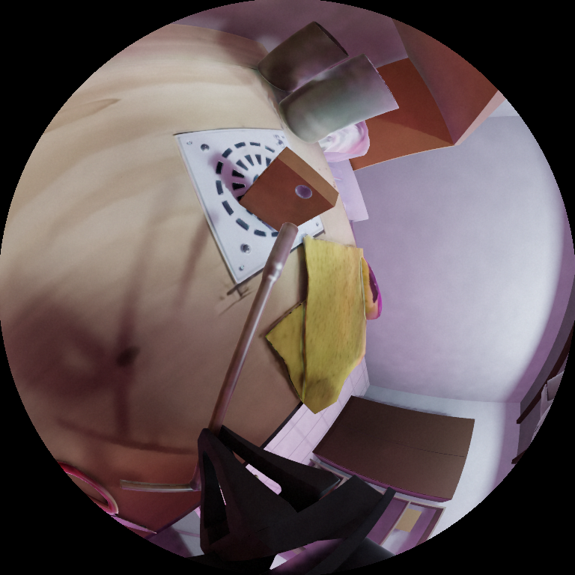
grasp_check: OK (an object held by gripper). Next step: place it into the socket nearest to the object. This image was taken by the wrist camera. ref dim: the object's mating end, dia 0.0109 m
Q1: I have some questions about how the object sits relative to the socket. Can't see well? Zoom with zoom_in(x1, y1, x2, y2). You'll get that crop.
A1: zoom_in(210, 160, 350, 300)
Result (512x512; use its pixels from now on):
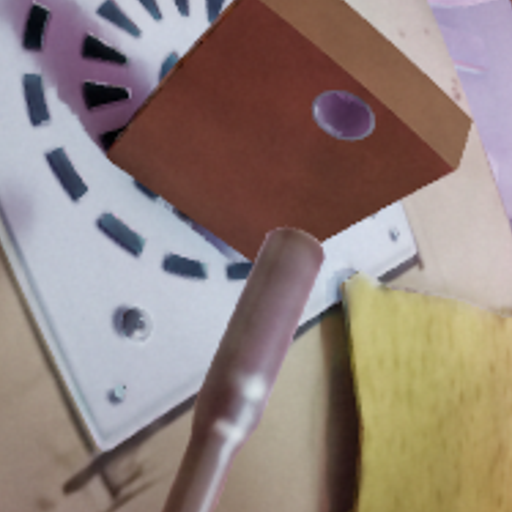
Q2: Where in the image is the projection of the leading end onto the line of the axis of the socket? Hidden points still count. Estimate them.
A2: [285, 236]
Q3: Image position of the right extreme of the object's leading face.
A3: [326, 255]
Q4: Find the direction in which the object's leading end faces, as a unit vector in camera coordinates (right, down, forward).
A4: [0.35, -0.92, 0.19]
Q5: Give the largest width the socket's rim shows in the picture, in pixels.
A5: 58 px
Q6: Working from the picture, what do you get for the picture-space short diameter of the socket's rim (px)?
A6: 41 px
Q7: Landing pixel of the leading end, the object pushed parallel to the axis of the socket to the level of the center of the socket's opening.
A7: [353, 121]
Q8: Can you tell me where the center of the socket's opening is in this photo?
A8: [343, 116]
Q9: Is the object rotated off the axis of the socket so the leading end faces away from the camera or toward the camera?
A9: Toward
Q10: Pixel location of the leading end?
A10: [297, 242]
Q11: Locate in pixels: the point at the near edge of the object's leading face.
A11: [304, 229]
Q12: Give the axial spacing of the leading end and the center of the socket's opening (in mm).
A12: 35 mm
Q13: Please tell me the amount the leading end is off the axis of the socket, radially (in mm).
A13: 2 mm
